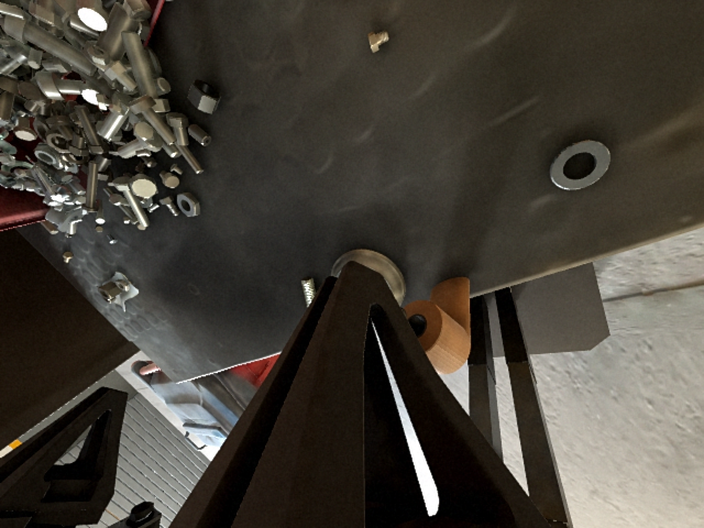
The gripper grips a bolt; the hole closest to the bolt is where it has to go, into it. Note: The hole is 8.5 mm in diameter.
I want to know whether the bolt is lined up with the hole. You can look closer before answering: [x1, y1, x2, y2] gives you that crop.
[340, 260, 460, 380]
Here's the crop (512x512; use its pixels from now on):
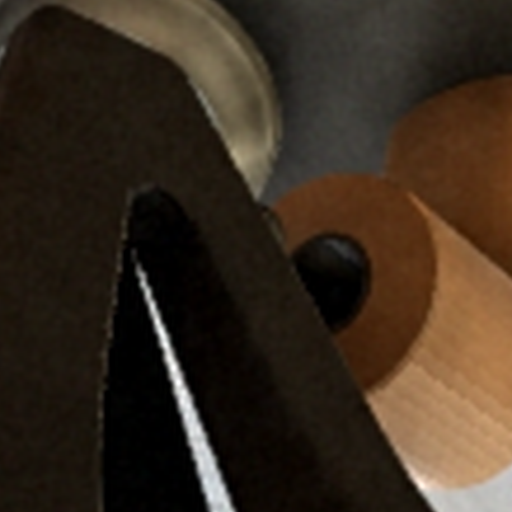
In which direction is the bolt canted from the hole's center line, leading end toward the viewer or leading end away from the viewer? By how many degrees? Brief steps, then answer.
If it were straight, the bolt would be seen about 44° from end-on
It's seen about 51° from end-on
Its tail end leans 51 - 44 = 7° away from the viewer, so its leading end points toward the viewer
So: Toward, 7°
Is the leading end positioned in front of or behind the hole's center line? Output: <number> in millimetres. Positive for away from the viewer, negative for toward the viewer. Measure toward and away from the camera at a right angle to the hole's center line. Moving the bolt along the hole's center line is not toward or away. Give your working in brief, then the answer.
Leading end at [264, 247], hole at [321, 284]
Gap along the axis ≈ 8.9 mm
Pushed straight in, it lands at [323, 289]
Its miss has a component of 4.5 px toward the viewer
Scale that way ≈ 8.89 px/mm
Offset = 4.5 / 8.89 = 0.5 mm
So: -0.5
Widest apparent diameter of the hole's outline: 96 px
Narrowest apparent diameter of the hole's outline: 76 px
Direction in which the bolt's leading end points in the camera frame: [0.77, 0.50, 0.39]
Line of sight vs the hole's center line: 41°
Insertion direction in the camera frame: [0.69, 0.53, 0.50]
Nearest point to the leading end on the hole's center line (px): [262, 242]
